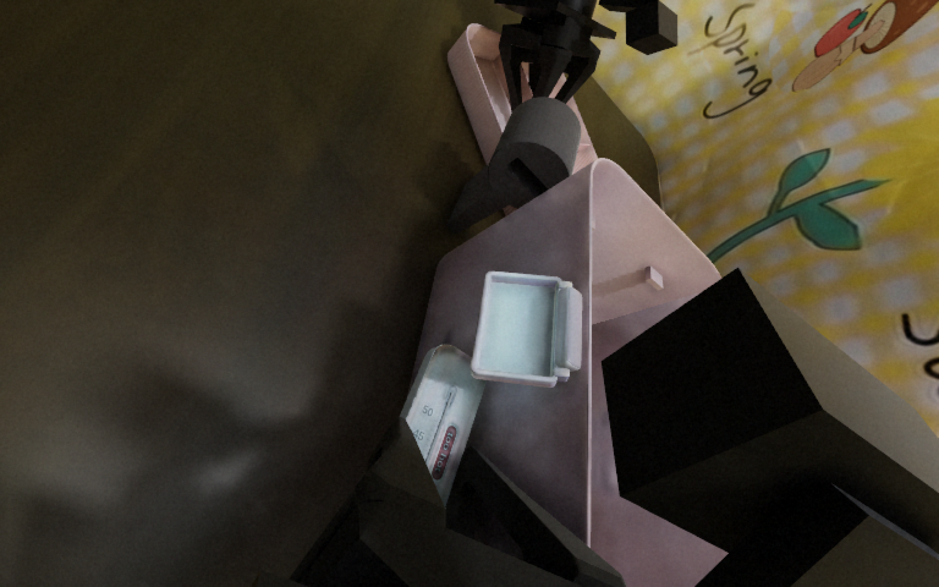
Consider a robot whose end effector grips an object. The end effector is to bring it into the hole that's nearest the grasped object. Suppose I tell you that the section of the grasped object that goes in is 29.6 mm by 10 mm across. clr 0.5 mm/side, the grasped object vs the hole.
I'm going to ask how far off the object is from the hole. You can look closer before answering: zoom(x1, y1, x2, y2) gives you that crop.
zoom(280, 30, 740, 490)
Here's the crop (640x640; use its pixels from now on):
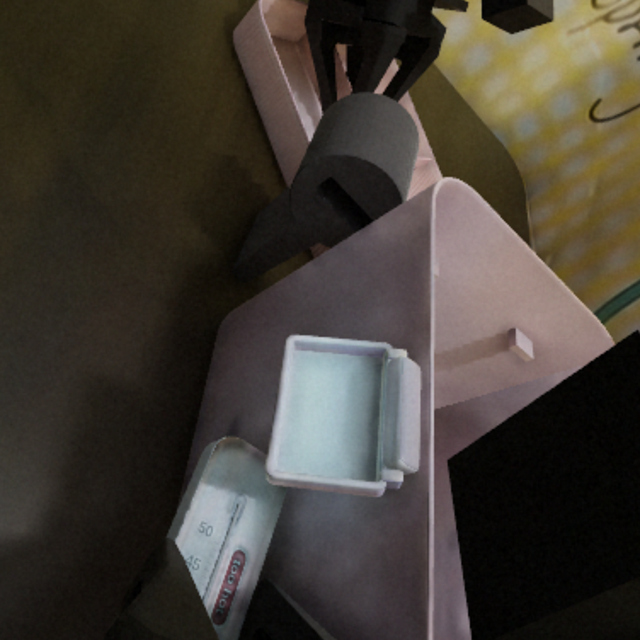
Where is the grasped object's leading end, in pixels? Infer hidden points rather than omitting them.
(251, 451)
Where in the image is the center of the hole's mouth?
(345, 206)
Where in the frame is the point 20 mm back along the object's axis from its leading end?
(230, 507)
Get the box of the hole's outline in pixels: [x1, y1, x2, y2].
[313, 175, 376, 235]
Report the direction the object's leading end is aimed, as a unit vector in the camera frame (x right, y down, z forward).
[0.31, -0.78, 0.54]
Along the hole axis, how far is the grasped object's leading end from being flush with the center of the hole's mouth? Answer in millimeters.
128.6 mm
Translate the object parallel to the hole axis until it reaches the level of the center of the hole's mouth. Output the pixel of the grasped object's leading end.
(335, 212)
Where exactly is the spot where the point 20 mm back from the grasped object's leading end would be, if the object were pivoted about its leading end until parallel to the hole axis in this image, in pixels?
(232, 506)
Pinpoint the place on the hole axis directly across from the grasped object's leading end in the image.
(263, 448)
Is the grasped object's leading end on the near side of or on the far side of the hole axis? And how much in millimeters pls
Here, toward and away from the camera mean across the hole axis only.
4.9 mm to the far side
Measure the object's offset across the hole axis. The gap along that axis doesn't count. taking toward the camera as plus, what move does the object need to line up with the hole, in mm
+4.9 mm
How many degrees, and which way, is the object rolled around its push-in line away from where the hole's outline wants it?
5° counterclockwise.
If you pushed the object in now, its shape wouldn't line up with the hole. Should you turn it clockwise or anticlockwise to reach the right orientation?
Turn it clockwise.
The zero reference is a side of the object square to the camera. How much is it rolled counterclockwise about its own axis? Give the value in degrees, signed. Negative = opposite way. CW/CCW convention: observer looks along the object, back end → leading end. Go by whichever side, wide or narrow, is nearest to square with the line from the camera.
-26
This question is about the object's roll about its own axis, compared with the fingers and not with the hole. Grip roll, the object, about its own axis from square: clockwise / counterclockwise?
clockwise
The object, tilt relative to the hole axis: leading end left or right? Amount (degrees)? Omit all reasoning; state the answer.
1° right
